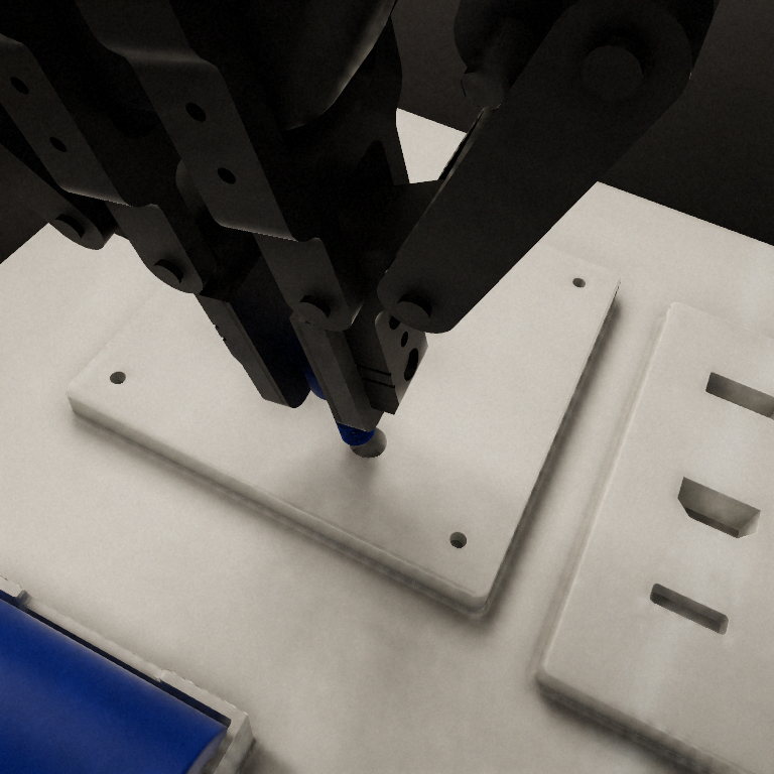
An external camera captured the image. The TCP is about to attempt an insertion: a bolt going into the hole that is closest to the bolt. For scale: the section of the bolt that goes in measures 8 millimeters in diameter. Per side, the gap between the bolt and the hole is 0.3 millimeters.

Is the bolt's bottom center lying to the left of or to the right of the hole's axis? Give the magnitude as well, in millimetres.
left, 2.5 mm
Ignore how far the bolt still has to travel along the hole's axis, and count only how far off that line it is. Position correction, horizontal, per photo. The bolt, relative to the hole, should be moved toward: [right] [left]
Right
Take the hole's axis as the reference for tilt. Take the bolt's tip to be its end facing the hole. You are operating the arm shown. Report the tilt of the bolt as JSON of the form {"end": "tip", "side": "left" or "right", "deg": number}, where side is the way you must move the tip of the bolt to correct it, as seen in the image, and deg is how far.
{"end": "tip", "side": "left", "deg": 15}
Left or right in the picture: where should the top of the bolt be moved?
Right
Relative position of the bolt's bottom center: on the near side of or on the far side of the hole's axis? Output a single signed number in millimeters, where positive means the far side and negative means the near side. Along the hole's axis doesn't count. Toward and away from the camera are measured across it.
-0.9
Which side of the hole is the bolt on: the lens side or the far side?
the lens side
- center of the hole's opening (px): [367, 441]
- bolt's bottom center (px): [358, 432]
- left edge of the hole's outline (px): [349, 439]
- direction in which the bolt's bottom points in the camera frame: [0.17, 0.61, 0.78]
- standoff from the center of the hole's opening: 4.9 mm
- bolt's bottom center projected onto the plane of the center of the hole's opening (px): [357, 443]
